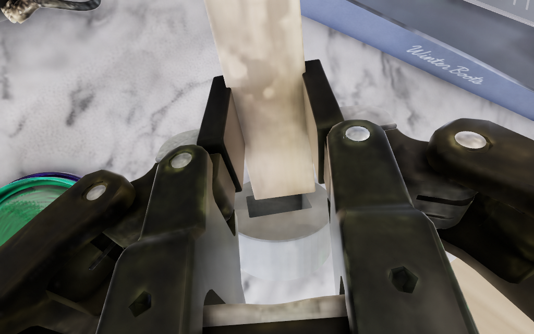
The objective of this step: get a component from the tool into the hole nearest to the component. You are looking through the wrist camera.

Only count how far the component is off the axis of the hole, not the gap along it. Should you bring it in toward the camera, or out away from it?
In toward the camera

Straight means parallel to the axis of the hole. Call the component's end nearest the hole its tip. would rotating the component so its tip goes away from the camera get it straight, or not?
no

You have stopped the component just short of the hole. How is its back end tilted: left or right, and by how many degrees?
Left, 5°

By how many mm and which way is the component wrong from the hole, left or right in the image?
3.2 mm right

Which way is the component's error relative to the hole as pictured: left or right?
Right

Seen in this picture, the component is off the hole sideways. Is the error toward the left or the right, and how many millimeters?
Toward the right, 3.2 mm

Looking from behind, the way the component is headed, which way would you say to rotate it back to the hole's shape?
Counterclockwise.

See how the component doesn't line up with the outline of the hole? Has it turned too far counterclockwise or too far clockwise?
clockwise

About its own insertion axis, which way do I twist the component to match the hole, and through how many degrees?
Counterclockwise, through 10 degrees.
